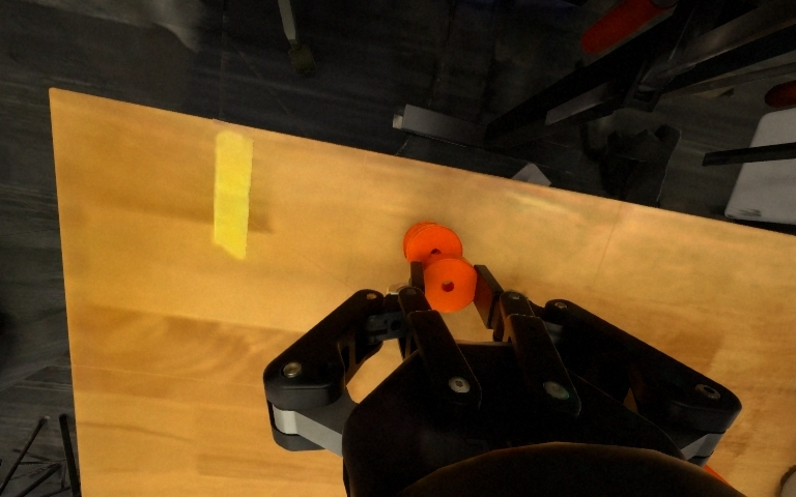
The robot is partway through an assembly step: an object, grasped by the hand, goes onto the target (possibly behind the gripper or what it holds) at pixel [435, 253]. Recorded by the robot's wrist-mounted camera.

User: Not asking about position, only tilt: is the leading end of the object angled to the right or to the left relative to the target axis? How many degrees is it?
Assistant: 5 deg right
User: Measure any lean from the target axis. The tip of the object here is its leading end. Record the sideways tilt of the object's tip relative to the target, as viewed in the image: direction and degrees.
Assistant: Right, 5°
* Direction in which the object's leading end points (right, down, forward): [0.03, -0.35, 0.94]
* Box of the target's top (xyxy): [407, 225, 463, 280]
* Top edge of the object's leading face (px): [447, 252]
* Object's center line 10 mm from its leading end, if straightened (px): [450, 284]
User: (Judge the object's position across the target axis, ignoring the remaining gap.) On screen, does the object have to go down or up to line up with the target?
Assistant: Up
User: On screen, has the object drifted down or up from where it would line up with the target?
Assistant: Down
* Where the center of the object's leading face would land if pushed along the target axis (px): [442, 274]
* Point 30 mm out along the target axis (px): [446, 266]
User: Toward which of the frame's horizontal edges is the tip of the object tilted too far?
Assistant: Toward the top edge
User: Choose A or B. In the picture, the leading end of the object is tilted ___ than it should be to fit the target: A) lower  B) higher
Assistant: B
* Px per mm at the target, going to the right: 1.5
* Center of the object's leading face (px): [446, 279]
